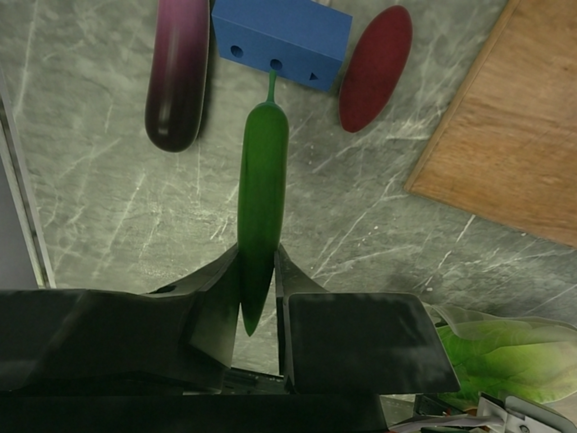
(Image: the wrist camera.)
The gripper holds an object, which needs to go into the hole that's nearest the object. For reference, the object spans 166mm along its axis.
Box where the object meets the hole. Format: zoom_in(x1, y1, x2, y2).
zoom_in(240, 30, 340, 130)
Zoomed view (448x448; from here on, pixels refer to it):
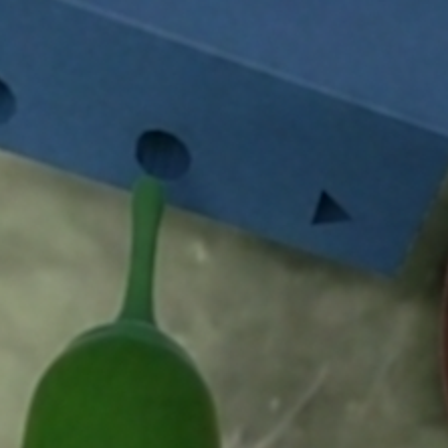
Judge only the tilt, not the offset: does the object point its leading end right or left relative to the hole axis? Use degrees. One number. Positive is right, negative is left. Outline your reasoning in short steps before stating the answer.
Leading end at (149, 187)
30 mm back along its center line: (133, 385)
If it were straight, that would be at (100, 376)
The difference has a component of 34.0 px right
At about 7.37 px/mm, that's 34.0 / 7.37 = 4.6 mm
Its tail end leans asin(4.6 / 30) = 9° that way, so its leading end points left
Answer: -9
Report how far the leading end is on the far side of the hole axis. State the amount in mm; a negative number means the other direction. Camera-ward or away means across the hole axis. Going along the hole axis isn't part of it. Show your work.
Leading end at (149, 187), hole at (162, 156)
Gap along the axis ≈ 8.6 mm
Pushed straight in, it lands at (162, 134)
Its miss has a component of 20.0 px closer to the camera
Scale that way ≈ 5.49 px/mm
Offset = 20.0 / 5.49 = 3.6 mm
Answer: -3.6
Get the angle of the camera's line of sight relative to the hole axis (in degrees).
49
